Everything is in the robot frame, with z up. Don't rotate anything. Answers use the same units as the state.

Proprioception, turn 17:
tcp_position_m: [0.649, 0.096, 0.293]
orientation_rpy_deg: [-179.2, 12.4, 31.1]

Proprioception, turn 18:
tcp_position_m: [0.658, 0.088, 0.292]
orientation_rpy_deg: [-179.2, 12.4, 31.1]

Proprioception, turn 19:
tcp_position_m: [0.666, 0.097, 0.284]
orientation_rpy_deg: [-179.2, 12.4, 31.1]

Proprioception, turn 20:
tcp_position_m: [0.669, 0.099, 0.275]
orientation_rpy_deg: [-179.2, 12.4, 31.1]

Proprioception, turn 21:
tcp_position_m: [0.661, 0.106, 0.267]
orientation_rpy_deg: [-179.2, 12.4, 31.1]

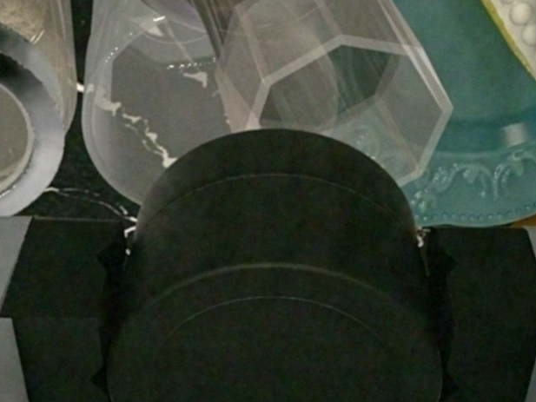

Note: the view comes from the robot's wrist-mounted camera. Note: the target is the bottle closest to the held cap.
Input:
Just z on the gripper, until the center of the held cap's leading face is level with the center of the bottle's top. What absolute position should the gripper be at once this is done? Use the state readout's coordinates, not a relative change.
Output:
[0.661, 0.106, 0.250]
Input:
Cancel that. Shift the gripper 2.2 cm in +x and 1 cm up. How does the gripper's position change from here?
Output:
[0.022, 0.000, 0.010]
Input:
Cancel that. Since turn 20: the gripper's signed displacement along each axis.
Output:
[-0.008, 0.007, -0.008]
